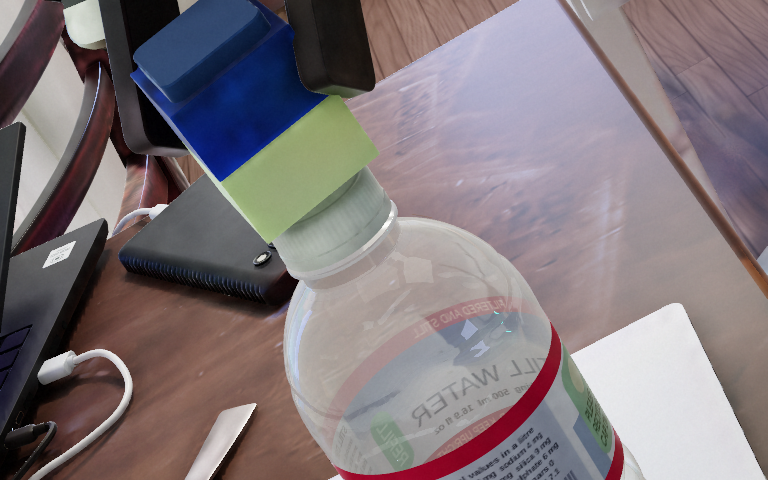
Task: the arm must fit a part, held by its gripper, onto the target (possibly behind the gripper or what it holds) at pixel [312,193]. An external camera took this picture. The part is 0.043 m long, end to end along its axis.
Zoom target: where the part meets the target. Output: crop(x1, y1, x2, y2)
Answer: crop(150, 0, 490, 340)
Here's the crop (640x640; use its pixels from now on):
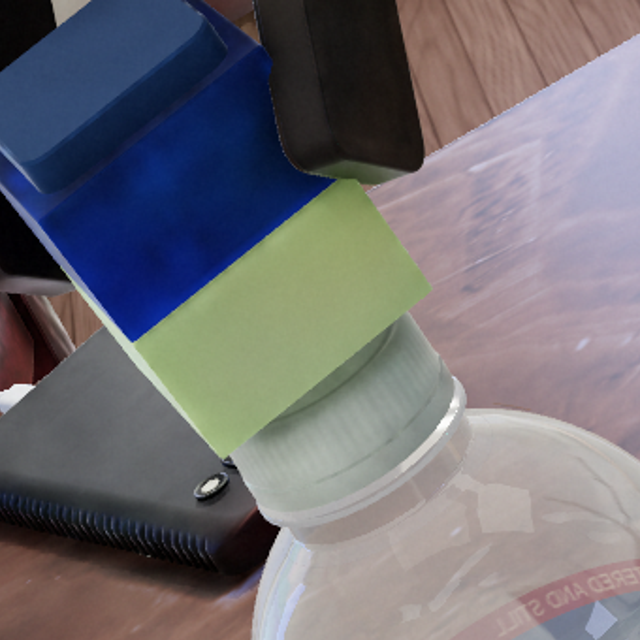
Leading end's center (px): (281, 329)
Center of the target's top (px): (306, 363)
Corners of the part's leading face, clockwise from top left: (136, 366), (335, 206), (435, 290), (223, 461)
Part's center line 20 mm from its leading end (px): (192, 209)
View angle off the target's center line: 68 deg
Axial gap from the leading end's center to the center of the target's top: 5.6 mm
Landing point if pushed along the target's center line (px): (304, 365)
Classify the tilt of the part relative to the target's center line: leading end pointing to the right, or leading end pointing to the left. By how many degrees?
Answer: 3 deg right
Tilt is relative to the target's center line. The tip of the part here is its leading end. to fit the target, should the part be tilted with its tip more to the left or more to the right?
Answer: left
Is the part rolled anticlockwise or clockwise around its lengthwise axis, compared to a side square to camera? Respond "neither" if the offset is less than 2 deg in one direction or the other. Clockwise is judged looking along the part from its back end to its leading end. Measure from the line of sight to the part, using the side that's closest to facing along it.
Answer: Anticlockwise
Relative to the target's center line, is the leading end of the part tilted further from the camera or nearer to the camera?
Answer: Further
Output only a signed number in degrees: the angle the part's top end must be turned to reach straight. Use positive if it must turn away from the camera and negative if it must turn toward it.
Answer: 7
